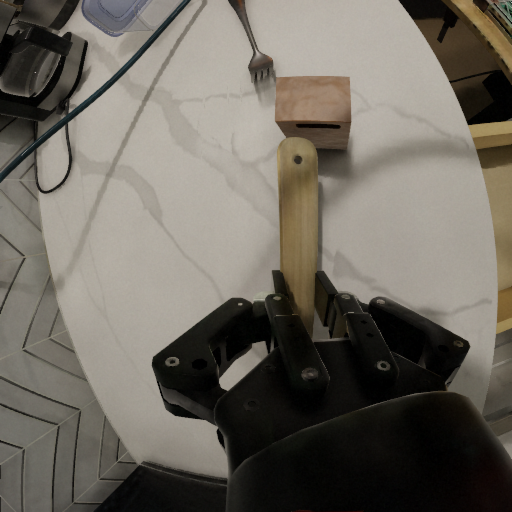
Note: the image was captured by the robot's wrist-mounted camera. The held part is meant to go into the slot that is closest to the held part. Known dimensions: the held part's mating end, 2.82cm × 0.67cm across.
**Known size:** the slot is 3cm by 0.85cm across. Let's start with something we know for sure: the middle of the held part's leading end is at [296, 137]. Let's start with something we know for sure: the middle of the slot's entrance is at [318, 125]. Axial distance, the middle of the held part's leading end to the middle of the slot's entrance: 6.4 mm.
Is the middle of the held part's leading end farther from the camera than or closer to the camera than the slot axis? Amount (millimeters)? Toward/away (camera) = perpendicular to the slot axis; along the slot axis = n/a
Farther, 10 mm

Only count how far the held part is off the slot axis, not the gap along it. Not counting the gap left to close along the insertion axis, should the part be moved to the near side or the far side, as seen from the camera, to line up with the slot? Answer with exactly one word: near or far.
near

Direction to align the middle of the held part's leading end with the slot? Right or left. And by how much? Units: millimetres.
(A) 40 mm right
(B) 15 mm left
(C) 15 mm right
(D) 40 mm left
C

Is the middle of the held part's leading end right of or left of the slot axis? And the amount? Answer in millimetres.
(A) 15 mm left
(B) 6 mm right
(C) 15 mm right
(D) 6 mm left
A

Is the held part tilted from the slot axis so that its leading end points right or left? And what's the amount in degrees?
Left, 4°

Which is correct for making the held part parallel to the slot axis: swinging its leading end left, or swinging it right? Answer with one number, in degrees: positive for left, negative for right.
-4

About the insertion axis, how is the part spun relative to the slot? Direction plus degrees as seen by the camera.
CW 19°

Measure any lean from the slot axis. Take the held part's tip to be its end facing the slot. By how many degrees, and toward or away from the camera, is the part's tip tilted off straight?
6 degrees, away from the camera.
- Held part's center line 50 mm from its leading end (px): [297, 206]
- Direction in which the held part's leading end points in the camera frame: [0.01, -1.00, -0.05]
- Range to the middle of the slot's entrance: 17.8 cm
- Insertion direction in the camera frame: [0.05, -0.98, -0.17]
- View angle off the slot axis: 70°
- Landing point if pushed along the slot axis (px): [296, 129]
